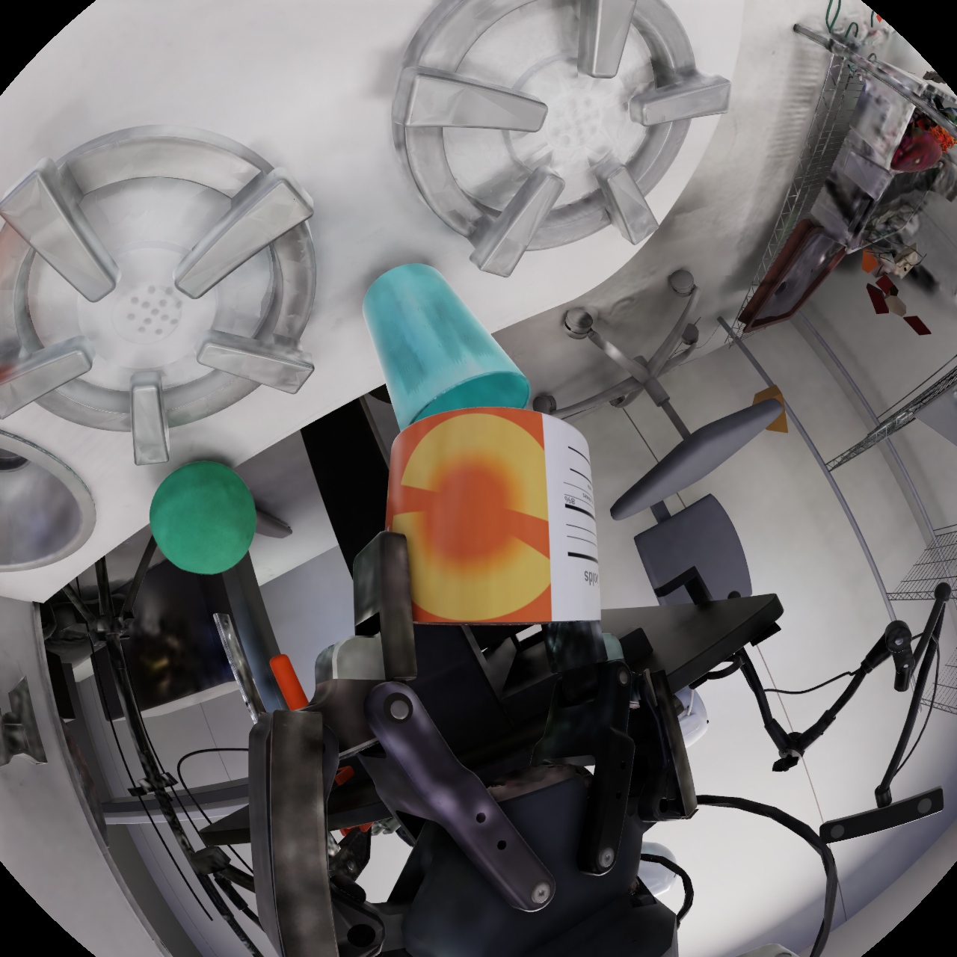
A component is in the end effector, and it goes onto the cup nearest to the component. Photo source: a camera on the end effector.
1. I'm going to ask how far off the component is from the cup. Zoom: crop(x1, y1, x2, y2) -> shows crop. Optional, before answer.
crop(360, 250, 760, 650)
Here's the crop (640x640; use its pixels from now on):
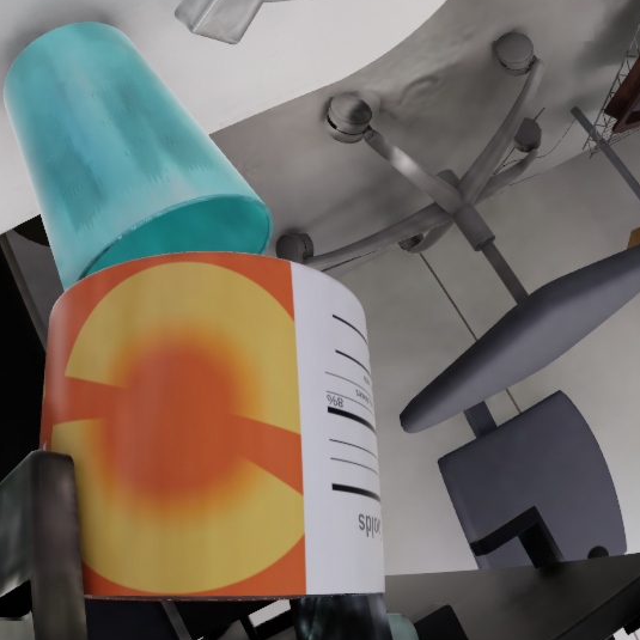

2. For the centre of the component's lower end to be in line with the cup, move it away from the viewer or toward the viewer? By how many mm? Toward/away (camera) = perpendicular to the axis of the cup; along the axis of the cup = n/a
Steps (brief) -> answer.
Leading end at (207, 327), cup at (175, 272)
Gap along the axis ≈ 15.0 mm
Pushed straight on, it lands at (176, 270)
Its miss has a component of 1.2 px toward the viewer
Scale that way ≈ 2.11 px/mm
Offset = 1.2 / 2.11 = 0.6 mm
Answer: 0.6 mm away

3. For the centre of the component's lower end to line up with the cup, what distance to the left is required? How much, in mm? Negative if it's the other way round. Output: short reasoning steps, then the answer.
Leading end at (207, 327), cup at (175, 272)
Gap along the axis ≈ 15.0 mm
Pushed straight on, it lands at (176, 270)
Its miss has a component of 2.1 px to the right
Scale that way ≈ 4.61 px/mm
Offset = 2.1 / 4.61 = 0.5 mm
Answer: 0.5

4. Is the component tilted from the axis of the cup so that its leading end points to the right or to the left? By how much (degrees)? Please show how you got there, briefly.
Leading end at (207, 327)
50 mm back along its center line: (208, 573)
If it were straight, that would be at (322, 545)
The difference has a component of 112.7 px to the left
At about 5.31 px/mm, that's 112.7 / 5.31 = 21.2 mm
Its tail end leans asin(21.2 / 50) = 25° that way, so its leading end points to the right
Answer: 25 degrees right

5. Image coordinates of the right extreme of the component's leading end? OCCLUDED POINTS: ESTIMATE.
(364, 313)

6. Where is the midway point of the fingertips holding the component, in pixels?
(190, 472)

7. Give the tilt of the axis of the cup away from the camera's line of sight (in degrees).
63

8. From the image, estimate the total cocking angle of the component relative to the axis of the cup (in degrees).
26
